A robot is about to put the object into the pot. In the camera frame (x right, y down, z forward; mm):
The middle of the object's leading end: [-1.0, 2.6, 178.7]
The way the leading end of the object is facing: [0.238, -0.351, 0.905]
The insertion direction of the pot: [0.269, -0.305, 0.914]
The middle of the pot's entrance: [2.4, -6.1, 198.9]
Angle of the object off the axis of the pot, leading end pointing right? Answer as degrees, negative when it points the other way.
-2
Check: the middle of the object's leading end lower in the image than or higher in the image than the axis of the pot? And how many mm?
lower, 1.9 mm
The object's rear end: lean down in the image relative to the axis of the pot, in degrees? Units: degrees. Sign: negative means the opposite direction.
+3
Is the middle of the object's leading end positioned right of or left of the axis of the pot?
right
